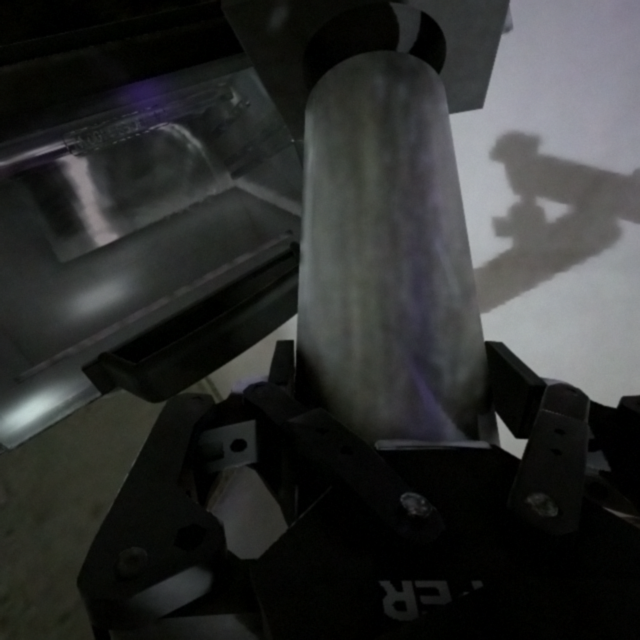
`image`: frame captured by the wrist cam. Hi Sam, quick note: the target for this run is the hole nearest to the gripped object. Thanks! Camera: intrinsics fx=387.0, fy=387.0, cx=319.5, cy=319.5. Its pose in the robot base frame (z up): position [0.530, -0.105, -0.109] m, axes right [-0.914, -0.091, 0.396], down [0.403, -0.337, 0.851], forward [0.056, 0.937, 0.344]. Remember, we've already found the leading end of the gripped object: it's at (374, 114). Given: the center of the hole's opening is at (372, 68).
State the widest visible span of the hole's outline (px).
148 px
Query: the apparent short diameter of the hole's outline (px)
109 px
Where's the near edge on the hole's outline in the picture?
(369, 3)
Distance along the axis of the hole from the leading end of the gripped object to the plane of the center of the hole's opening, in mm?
23.3 mm
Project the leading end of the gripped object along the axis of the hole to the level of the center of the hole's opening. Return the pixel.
(371, 73)
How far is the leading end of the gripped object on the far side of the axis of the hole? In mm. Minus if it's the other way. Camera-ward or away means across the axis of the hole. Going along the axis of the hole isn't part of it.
2.9
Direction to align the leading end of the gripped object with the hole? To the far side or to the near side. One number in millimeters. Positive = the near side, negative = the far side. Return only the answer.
2.9
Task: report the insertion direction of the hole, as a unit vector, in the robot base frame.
[-0.37, 0.45, -0.81]
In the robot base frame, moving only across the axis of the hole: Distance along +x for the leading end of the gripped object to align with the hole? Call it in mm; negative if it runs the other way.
0.0
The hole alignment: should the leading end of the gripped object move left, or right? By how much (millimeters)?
Right, 0.2 mm
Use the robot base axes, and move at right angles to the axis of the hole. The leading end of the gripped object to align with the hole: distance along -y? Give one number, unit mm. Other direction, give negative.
2.6
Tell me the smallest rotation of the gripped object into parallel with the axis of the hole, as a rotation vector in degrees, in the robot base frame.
[-9, -2, 3]
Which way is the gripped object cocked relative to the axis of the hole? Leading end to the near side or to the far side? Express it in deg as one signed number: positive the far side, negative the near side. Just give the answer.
9.5
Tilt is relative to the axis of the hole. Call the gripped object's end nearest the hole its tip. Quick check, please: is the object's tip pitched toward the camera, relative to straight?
No
